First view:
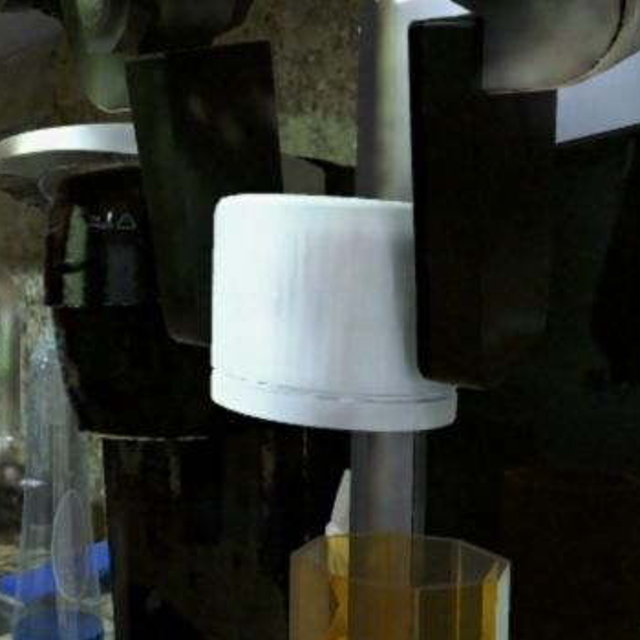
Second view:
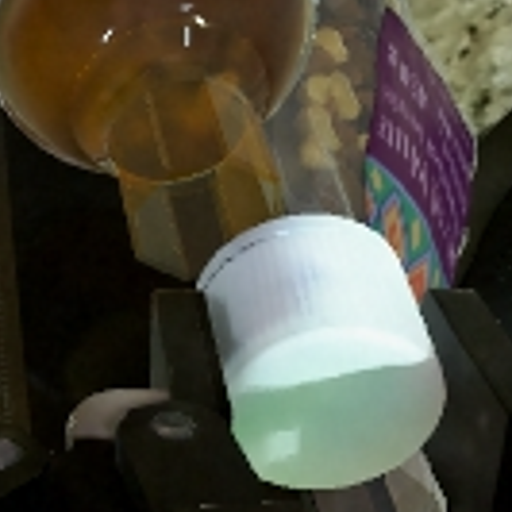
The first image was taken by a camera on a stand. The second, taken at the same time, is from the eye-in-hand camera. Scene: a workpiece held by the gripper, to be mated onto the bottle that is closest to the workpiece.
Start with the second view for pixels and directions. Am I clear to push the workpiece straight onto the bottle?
No. Swing the workpiece's back end 6 deg to the right and 5 deg further from the camera, pivoting on its leading end. Move the workpiece 9 mm to the left and 4 mm nearer to the camera. Then push it straight on.
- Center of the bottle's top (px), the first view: (398, 556)
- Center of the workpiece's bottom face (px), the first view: (331, 404)
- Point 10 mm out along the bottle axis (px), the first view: (400, 474)
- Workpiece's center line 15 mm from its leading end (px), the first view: (342, 286)
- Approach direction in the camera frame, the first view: [-0.01, 1.00, 0.05]
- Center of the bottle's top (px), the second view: (206, 220)
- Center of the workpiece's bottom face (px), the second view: (297, 297)
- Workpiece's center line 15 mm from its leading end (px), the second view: (311, 369)
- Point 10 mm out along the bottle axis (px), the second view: (219, 263)
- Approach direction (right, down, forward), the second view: [-0.09, -0.67, 0.74]
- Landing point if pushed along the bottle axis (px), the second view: (269, 219)
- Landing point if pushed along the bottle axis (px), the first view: (329, 541)
